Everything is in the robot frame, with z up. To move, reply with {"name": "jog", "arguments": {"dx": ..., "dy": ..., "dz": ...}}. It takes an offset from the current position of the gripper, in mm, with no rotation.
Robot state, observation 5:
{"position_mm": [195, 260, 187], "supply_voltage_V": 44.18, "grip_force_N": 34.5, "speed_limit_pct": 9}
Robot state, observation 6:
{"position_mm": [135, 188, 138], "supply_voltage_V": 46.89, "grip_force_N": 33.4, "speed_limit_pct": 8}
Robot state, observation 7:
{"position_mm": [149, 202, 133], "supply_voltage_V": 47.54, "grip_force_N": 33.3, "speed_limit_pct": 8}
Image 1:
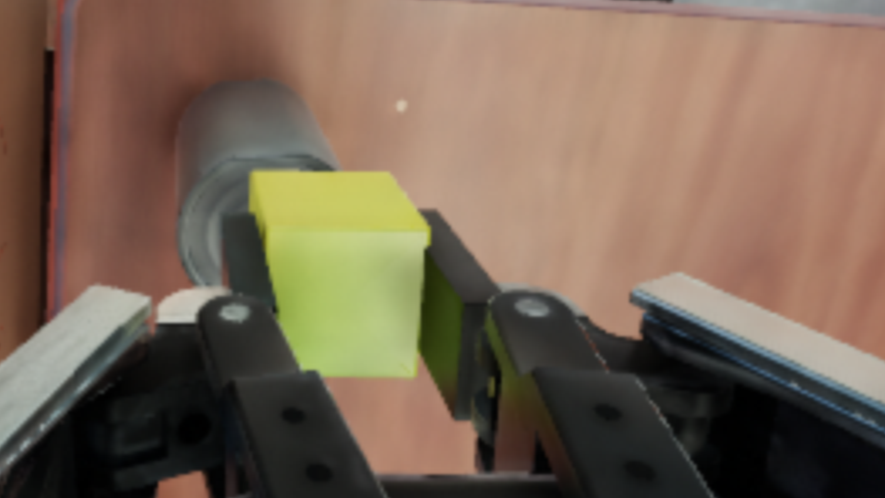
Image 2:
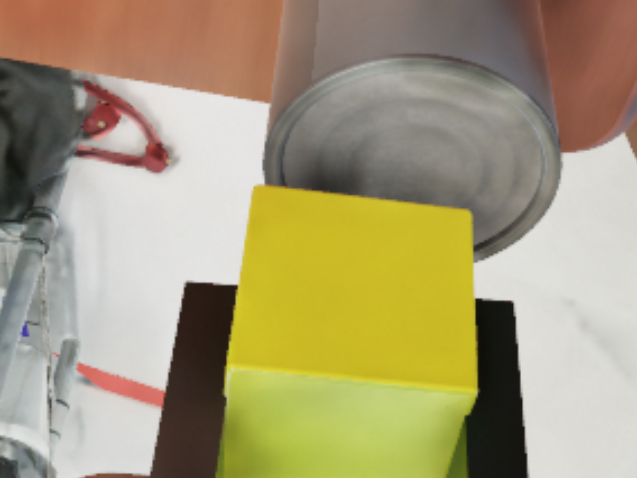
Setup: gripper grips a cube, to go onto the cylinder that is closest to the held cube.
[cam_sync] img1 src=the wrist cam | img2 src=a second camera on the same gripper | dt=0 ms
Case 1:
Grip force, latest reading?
33.3 N

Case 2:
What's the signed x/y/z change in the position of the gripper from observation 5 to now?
[-46, -58, -54]

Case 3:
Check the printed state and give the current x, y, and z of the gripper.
[149, 202, 133]

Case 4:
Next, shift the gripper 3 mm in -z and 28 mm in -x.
{"name": "jog", "arguments": {"dx": -28, "dy": 0, "dz": -3}}
